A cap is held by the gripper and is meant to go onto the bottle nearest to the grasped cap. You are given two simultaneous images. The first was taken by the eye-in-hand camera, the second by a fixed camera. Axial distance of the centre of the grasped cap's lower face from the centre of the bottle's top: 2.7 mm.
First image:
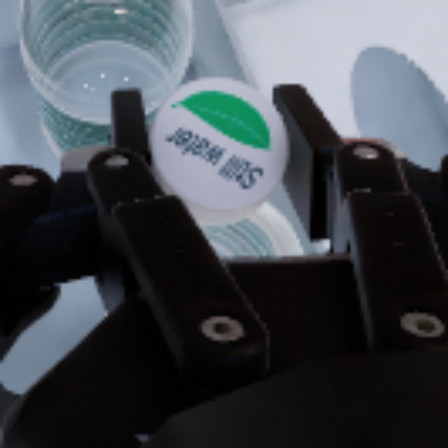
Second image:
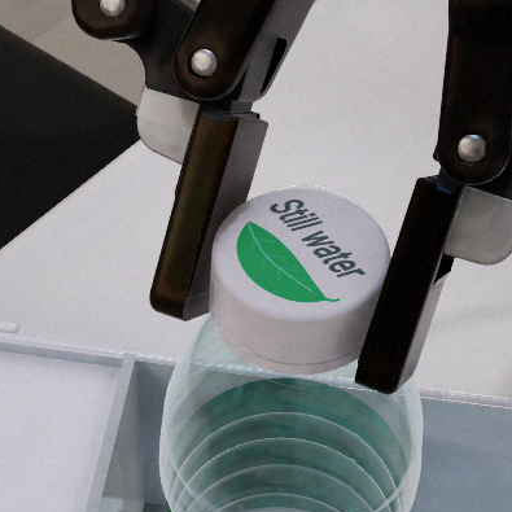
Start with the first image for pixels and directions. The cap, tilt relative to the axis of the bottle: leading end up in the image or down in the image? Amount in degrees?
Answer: 0°

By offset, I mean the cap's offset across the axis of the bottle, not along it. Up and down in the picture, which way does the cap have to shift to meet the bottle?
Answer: Down

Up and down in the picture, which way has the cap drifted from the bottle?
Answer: Up
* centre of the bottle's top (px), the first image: (243, 248)
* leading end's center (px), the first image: (210, 158)
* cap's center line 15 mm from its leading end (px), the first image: (219, 141)
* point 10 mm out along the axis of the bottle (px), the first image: (250, 240)
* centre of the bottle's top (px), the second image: (308, 227)
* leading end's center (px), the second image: (297, 305)
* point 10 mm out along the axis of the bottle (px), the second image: (311, 192)
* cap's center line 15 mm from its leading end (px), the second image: (301, 250)
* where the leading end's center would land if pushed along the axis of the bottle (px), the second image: (297, 314)
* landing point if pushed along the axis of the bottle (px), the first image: (209, 160)
